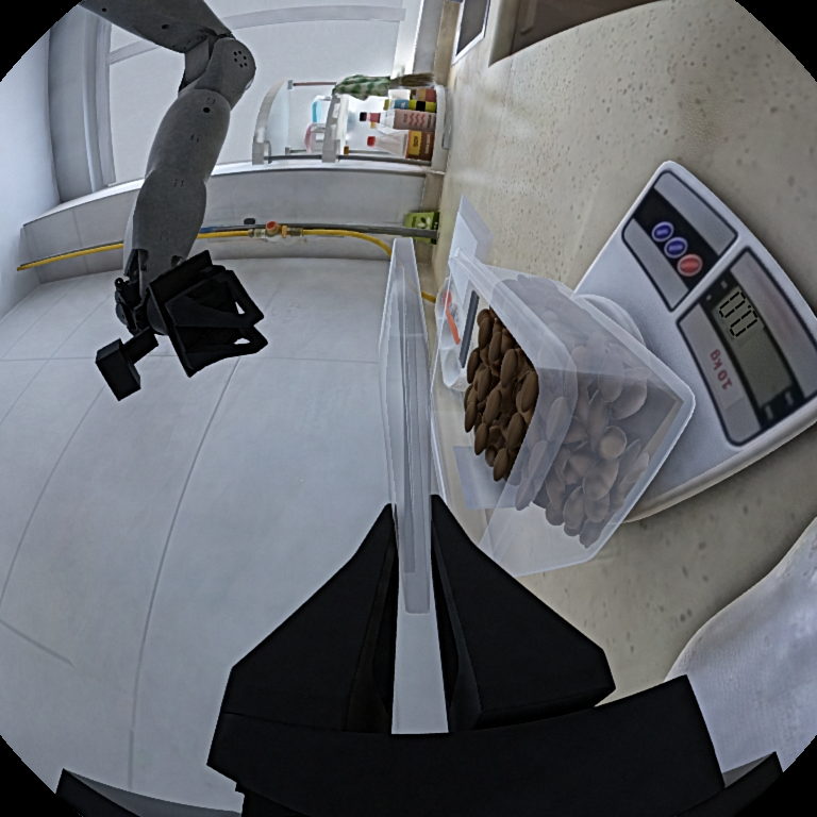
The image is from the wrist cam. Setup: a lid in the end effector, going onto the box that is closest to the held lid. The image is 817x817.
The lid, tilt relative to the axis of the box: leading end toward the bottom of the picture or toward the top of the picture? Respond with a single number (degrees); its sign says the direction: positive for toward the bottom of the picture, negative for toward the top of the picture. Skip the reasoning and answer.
-6
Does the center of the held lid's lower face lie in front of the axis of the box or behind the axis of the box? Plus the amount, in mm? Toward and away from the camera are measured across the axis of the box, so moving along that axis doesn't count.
Can't tell exactly from this view: probably between 17.0 mm in front and 6.0 mm in front. A closer look or another angle would help.
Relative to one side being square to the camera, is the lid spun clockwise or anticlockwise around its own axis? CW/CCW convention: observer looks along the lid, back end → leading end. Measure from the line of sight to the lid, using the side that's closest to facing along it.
clockwise
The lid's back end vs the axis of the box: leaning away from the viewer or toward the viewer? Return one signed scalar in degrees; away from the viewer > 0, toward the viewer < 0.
7
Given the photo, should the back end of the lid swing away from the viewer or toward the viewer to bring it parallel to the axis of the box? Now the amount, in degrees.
toward, 7°
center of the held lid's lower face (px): (420, 396)
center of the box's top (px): (456, 398)
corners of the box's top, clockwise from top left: (450, 251), (551, 379), (456, 596), (425, 405)
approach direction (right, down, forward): [0.99, 0.05, 0.11]
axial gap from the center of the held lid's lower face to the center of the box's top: 21.1 mm
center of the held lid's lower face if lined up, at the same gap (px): (416, 396)
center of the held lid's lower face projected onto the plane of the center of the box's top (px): (463, 399)
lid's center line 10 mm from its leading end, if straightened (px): (399, 395)
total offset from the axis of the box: 14.0 mm
